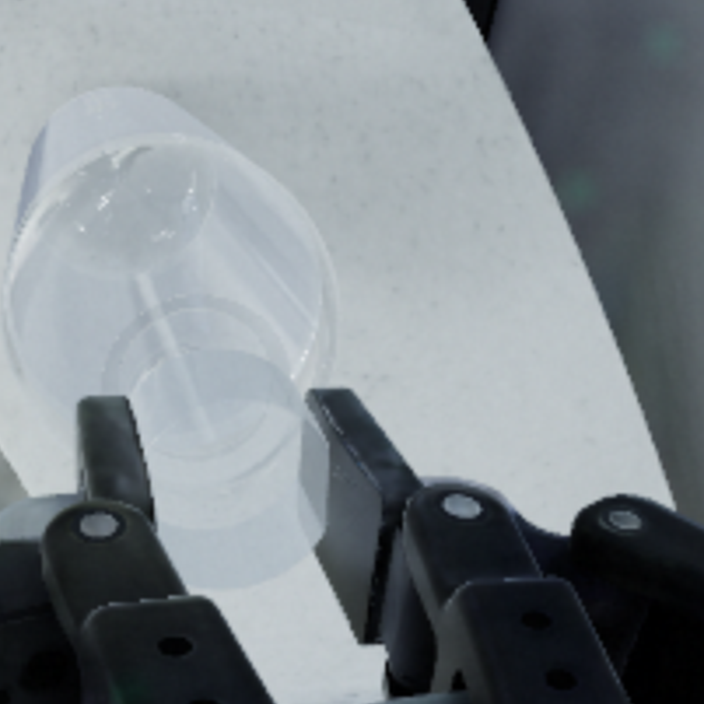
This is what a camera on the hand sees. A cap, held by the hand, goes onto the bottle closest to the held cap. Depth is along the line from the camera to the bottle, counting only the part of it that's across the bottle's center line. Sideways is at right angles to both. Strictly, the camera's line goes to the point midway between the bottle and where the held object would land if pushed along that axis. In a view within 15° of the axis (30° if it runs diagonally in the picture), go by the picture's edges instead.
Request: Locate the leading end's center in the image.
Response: (212, 442)
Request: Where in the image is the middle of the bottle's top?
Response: (198, 391)
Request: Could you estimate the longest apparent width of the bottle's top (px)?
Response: 194
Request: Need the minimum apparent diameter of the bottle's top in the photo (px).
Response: 182
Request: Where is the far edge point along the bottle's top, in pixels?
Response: (227, 476)
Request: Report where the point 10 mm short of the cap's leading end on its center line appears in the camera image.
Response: (223, 474)
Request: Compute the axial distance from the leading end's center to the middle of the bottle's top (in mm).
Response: 28.6
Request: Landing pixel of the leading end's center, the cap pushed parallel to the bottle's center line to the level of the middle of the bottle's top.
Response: (191, 383)
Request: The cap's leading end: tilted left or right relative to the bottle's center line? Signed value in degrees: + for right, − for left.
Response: 0
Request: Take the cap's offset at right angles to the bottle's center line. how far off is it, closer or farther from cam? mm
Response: closer, 1.8 mm
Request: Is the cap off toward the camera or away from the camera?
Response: toward the camera
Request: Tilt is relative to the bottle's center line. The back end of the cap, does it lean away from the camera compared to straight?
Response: Yes
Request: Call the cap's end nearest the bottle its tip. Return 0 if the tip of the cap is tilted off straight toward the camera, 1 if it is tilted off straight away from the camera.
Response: 0
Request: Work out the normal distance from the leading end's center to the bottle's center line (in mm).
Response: 1.8
